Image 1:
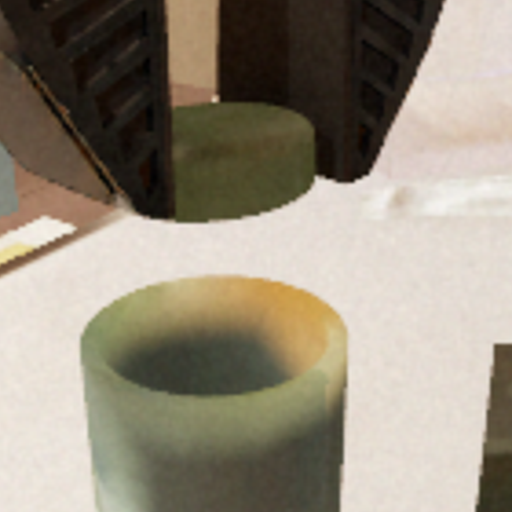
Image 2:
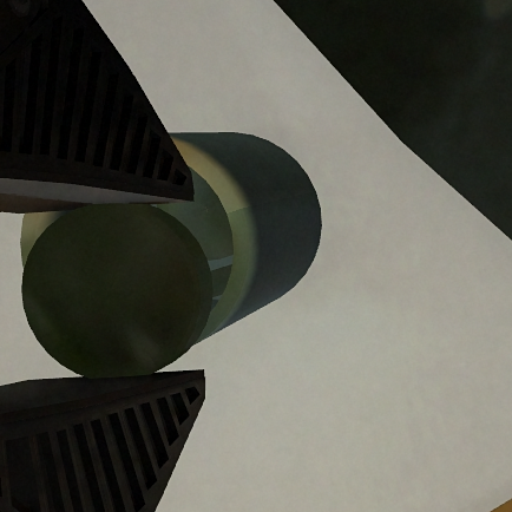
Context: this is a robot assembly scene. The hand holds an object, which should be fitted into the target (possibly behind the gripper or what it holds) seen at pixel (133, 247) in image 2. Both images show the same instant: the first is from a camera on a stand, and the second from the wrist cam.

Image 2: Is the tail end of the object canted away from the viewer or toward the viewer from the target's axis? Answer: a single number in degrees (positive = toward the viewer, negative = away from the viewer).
-2
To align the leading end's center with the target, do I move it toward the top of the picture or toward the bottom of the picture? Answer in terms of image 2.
Up
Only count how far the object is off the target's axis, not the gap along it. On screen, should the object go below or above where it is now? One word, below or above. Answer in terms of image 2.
above
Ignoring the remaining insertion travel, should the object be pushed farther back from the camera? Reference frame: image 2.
Yes.
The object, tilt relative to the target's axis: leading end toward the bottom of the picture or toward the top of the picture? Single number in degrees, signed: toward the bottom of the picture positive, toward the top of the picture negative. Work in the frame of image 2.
0
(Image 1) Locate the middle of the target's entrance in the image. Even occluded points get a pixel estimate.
x=213, y=333
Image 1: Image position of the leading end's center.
x=211, y=184
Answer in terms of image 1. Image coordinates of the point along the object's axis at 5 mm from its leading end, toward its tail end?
x=208, y=145
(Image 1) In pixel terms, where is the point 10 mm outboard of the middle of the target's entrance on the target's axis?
x=211, y=269
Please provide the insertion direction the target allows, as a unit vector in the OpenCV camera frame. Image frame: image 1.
[0.06, 0.95, 0.32]
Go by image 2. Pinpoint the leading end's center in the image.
x=126, y=287
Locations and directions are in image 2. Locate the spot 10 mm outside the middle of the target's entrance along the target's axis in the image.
x=113, y=252
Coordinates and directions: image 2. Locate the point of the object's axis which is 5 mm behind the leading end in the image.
x=114, y=292
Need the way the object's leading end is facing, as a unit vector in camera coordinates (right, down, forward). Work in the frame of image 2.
[0.02, -0.11, 0.99]
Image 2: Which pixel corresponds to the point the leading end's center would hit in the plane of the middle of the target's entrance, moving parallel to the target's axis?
x=177, y=270
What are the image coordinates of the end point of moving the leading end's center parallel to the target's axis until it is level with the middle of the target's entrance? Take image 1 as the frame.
x=217, y=362
